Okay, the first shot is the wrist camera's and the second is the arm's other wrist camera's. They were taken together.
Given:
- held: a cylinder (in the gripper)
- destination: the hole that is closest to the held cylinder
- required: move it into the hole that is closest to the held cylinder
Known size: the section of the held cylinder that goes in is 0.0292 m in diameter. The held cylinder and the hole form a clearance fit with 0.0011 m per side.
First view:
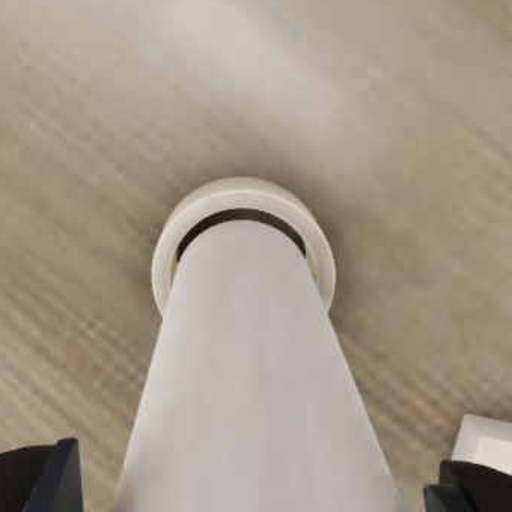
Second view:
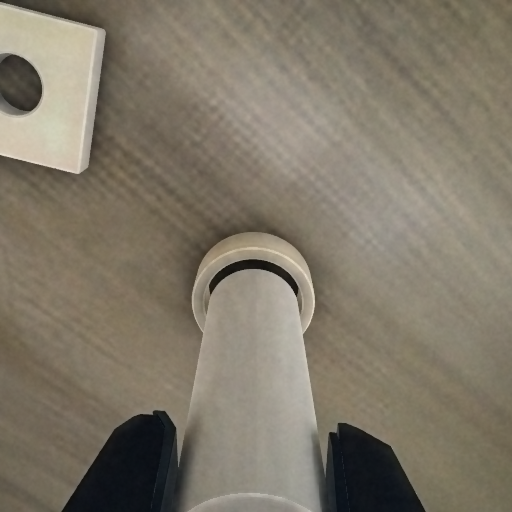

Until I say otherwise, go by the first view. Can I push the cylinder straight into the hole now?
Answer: Yes. It's lined up and straight, so slide it straight in.
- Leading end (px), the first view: (242,285)
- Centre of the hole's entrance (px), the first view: (242,280)
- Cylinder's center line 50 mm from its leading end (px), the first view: (252,443)
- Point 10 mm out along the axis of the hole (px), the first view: (244,298)
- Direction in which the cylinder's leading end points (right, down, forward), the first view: [0.08, -0.14, 0.99]
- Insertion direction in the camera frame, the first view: [0.07, -0.14, 0.99]
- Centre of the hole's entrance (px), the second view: (253,305)
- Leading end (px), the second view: (253,309)
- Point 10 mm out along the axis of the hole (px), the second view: (252,320)
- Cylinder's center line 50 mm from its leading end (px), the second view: (251,408)
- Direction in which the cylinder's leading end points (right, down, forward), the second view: [0.01, -0.38, 0.93]
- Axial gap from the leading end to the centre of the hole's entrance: 2.9 mm
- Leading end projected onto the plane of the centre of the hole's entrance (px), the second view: (253,305)
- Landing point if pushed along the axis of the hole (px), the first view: (242,280)
